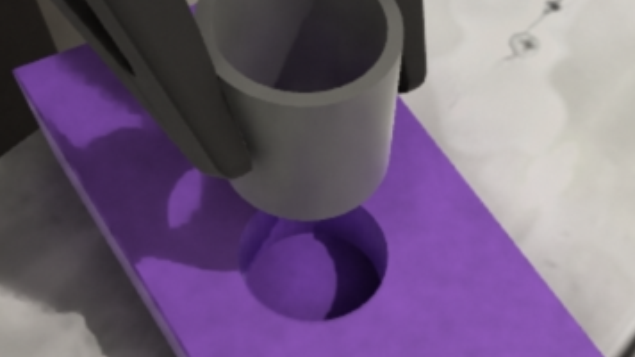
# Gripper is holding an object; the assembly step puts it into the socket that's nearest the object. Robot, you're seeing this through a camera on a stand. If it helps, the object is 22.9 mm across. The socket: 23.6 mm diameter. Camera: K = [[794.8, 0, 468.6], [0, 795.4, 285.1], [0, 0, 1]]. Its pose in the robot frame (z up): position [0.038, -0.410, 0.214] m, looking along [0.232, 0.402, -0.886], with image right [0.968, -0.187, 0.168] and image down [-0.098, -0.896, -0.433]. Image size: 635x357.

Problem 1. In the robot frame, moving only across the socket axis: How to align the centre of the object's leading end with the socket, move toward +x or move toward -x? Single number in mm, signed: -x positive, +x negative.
-0.4

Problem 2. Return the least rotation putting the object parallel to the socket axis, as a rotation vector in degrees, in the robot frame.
[0, 1, 0]

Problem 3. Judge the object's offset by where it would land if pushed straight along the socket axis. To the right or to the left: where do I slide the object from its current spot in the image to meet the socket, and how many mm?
To the right, 0.9 mm

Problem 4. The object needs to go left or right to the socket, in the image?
Right

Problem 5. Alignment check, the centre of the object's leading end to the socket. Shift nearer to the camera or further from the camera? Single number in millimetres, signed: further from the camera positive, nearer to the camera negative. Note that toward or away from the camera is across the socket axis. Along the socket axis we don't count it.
-5.0

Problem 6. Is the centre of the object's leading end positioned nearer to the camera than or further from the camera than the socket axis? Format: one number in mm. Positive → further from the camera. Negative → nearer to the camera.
+5.0

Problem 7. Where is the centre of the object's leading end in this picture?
(306, 148)

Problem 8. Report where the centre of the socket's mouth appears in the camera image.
(314, 253)

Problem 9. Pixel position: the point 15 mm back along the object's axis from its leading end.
(303, 76)

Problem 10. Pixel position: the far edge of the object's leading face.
(305, 82)

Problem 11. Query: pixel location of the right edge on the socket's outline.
(388, 252)

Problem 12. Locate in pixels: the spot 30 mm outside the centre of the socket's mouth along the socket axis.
(313, 142)

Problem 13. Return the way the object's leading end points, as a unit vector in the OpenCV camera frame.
[-0.16, 0.43, 0.89]

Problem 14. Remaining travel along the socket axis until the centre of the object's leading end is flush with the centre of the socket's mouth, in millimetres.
21.5 mm

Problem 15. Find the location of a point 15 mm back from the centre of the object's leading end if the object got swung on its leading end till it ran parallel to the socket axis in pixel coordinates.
(304, 76)

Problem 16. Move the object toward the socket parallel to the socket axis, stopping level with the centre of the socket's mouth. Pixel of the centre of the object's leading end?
(307, 226)

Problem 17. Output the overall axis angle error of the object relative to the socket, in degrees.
1
